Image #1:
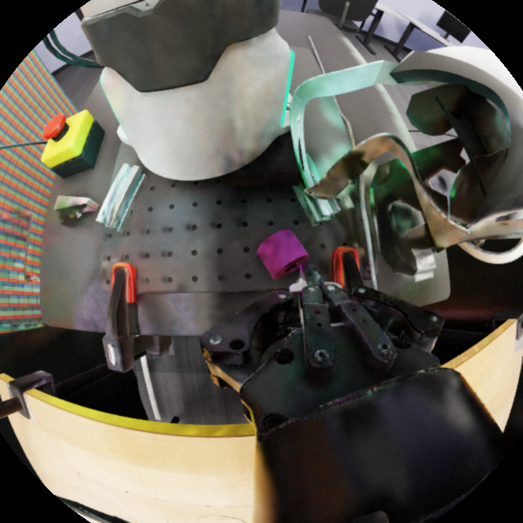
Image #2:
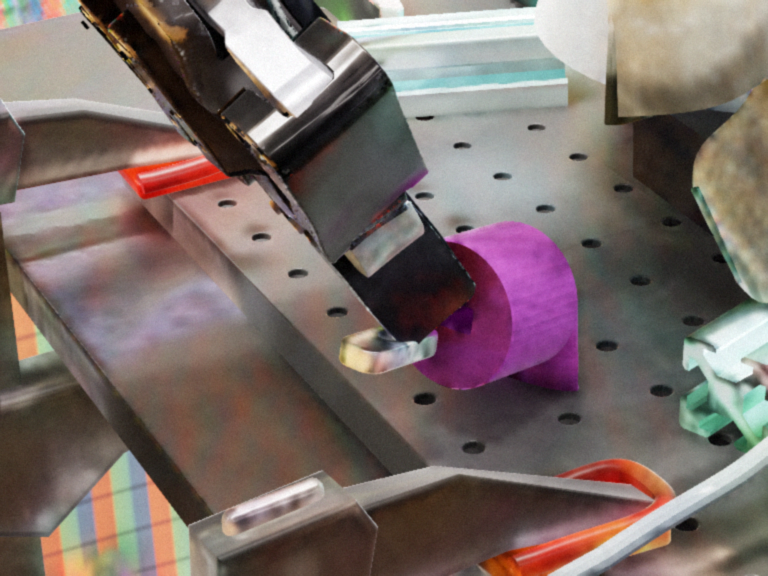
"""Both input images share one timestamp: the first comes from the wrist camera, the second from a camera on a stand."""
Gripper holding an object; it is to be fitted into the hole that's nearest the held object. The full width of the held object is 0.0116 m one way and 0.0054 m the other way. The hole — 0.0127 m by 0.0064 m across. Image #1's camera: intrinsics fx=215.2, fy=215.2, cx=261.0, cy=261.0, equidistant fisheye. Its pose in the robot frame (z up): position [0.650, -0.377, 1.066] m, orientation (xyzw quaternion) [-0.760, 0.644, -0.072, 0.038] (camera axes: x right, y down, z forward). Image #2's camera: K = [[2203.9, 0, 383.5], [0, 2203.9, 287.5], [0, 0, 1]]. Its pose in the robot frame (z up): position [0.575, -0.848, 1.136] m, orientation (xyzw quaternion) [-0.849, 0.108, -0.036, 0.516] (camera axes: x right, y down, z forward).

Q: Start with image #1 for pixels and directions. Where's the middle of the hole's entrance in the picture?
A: (291, 267)
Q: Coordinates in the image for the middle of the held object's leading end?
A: (298, 278)
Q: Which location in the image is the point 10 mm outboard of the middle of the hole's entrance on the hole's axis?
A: (298, 277)
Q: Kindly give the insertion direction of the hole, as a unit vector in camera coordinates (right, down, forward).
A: [-0.50, -0.81, 0.32]
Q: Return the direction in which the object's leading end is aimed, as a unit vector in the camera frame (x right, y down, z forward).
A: [-0.49, -0.81, 0.32]
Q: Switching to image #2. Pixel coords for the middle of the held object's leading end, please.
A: (423, 335)
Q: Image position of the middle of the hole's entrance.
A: (450, 315)
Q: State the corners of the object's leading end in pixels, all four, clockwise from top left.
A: (408, 317), (442, 331), (439, 353), (405, 339)
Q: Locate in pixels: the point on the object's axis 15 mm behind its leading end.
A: (383, 348)
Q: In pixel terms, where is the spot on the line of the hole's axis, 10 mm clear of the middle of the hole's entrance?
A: (424, 323)
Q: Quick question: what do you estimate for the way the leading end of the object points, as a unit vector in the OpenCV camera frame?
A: [0.62, -0.18, 0.76]
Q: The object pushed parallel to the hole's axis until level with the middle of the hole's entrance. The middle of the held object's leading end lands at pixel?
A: (451, 326)
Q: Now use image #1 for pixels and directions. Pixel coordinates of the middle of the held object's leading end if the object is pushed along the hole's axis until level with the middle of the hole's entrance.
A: (291, 268)
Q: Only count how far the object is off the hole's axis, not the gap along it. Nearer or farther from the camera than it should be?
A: farther
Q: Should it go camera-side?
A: Yes.
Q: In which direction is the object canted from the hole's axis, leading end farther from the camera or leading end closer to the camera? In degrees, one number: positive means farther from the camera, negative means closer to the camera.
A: 0
